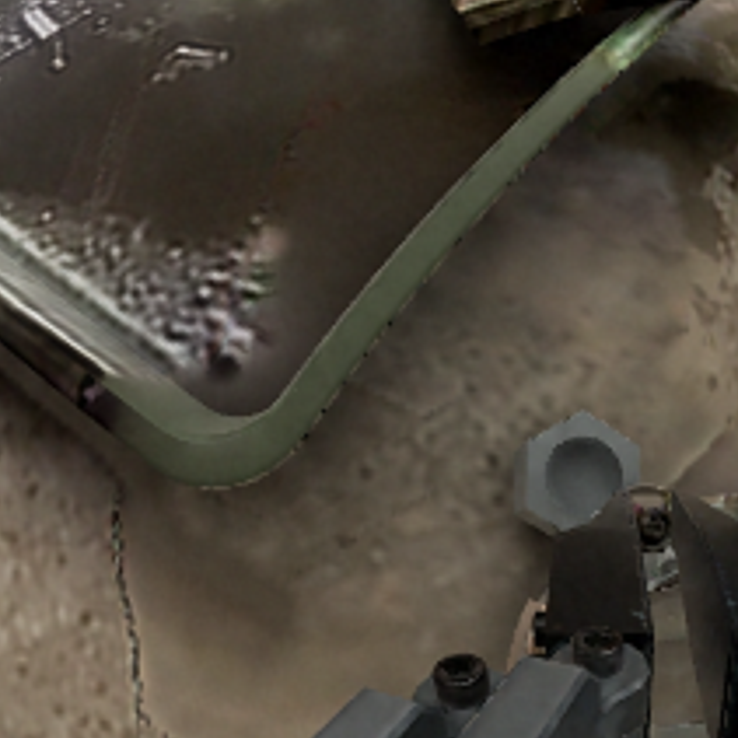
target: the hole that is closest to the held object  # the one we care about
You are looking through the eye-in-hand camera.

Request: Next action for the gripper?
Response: Tilt the held object's rear end 16 deg up in the image and 15 deg away from the camera, pivoting on its leading end. Shift the held object 11.9 mm up in the image and 3.7 mm toward the camera. Then guide it straight in.
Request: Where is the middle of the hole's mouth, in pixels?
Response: (584, 476)
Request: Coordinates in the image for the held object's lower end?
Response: (643, 517)
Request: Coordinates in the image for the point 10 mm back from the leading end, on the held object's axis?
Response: (651, 532)
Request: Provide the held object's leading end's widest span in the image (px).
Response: 72 px
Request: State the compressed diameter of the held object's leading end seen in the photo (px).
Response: 67 px
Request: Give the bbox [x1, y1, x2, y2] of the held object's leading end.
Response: [608, 482, 678, 551]
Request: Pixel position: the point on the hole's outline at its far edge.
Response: (621, 466)
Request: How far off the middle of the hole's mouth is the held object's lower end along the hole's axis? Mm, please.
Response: Unclear at this size: about 19 to 36 mm. A closer look would help.
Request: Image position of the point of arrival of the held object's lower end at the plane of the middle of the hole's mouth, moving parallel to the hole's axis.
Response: (611, 521)
